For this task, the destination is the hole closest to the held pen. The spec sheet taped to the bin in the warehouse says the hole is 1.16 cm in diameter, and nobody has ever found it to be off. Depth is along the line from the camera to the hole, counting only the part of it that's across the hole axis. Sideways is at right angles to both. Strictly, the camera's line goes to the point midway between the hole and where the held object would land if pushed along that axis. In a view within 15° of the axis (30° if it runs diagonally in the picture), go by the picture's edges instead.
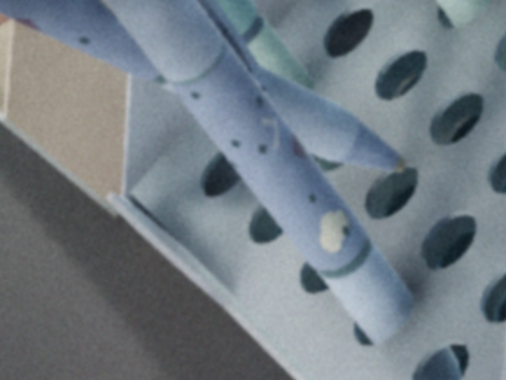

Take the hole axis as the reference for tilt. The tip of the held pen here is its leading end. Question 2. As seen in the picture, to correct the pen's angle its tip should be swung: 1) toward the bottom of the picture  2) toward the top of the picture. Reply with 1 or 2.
1
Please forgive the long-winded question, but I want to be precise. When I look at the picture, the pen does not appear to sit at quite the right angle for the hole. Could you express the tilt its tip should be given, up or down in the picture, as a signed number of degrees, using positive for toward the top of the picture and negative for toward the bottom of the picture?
-14°
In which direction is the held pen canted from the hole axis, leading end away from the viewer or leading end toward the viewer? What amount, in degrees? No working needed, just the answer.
Toward, 2 degrees
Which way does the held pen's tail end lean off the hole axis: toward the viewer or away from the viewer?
Away
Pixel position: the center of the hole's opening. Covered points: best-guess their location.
(391, 191)
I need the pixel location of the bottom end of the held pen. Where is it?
(402, 165)
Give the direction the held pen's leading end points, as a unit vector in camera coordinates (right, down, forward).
[0.78, 0.37, 0.51]
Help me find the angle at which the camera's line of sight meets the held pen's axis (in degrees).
59 degrees
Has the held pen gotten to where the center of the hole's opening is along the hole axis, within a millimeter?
Yes
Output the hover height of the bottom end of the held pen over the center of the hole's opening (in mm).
0.8 mm
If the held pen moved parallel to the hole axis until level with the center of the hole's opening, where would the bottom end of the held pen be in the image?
(405, 168)
